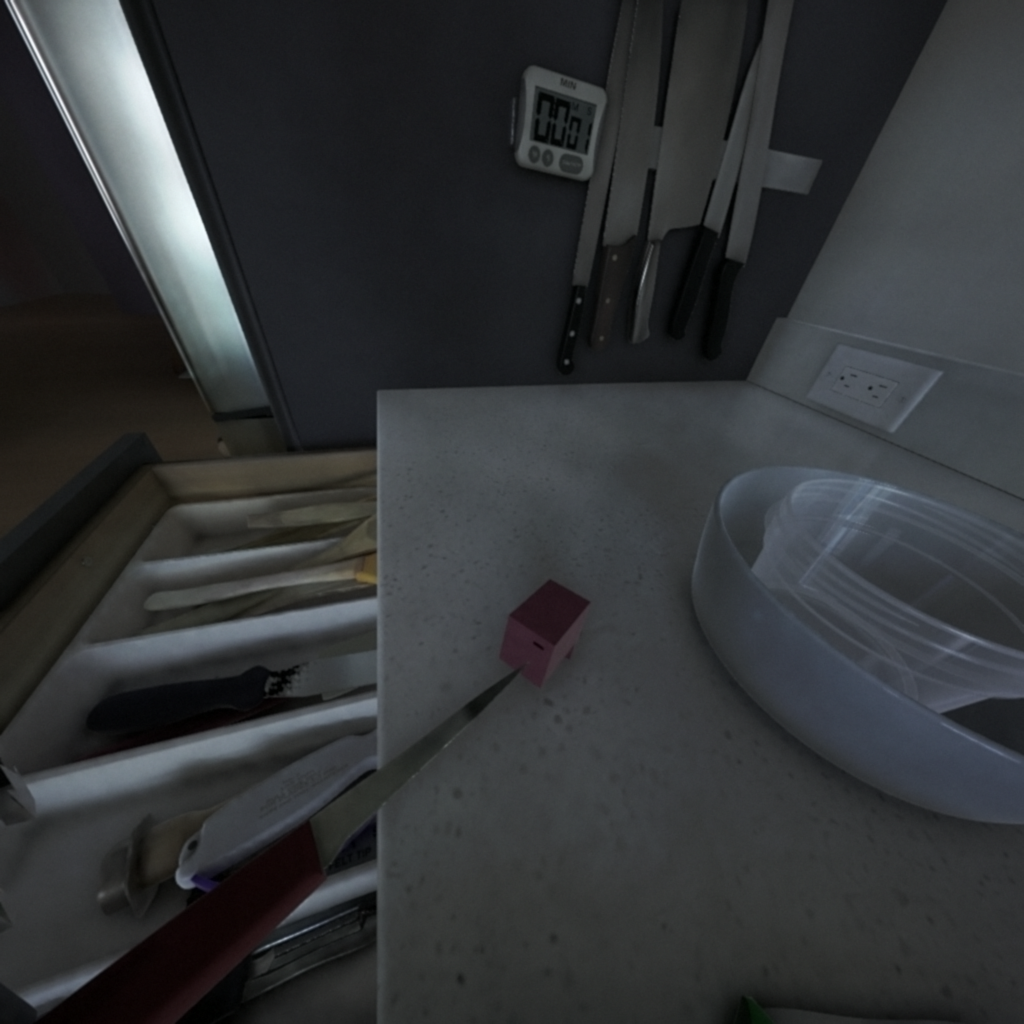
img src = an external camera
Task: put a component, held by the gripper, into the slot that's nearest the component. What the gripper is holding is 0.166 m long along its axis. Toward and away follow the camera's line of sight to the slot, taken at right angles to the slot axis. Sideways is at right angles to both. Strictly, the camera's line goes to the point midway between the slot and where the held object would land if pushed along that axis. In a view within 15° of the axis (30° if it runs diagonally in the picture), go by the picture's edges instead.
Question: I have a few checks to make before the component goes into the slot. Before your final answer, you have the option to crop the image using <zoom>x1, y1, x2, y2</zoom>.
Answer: <zoom>460, 620, 560, 720</zoom>
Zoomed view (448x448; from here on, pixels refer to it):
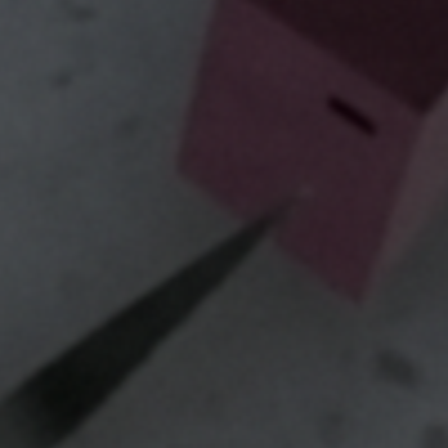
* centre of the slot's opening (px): (351, 114)
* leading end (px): (314, 184)
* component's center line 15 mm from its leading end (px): (185, 291)
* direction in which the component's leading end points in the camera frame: [0.73, -0.32, 0.61]
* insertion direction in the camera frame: [0.57, -0.27, 0.78]
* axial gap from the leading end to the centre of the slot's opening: 5.3 mm
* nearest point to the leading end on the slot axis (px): (320, 149)
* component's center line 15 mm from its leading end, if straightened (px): (215, 298)
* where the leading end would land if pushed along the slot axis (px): (344, 148)
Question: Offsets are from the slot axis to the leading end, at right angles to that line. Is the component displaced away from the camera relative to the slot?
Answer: Yes
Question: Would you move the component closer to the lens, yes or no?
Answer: Yes
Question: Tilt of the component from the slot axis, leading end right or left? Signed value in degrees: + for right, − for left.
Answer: 8.1
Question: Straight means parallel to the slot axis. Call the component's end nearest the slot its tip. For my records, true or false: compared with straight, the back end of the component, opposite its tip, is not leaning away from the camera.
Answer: False
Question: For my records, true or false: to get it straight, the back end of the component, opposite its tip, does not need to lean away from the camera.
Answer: True
